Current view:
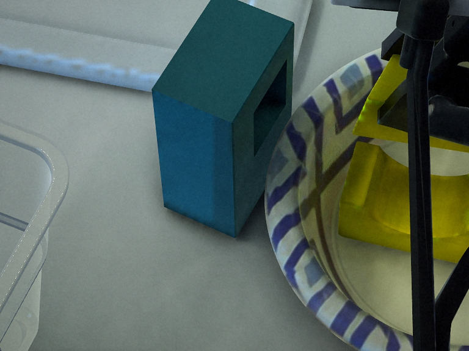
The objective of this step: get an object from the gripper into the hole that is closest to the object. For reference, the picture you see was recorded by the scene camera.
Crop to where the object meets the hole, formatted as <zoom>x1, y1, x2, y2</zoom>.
<zoom>219, 0, 469, 250</zoom>
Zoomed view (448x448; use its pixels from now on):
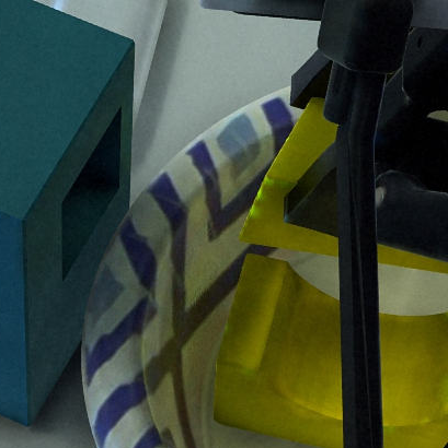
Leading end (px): [276, 165]
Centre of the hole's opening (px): [91, 195]
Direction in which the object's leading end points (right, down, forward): [-0.87, -0.48, 0.11]
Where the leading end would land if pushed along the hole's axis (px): [135, 108]
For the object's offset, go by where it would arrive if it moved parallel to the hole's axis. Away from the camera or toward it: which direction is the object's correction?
Toward the camera.
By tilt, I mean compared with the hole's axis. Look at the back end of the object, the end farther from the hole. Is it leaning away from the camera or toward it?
Away
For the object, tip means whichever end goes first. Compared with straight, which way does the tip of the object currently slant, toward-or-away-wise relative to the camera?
Toward the camera
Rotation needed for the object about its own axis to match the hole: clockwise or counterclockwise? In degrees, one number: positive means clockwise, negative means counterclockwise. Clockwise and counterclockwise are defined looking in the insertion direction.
1
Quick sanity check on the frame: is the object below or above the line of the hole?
Above
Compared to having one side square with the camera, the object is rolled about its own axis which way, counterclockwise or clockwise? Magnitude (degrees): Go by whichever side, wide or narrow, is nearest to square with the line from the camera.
Clockwise, 32°
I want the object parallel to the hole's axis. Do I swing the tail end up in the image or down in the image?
Up
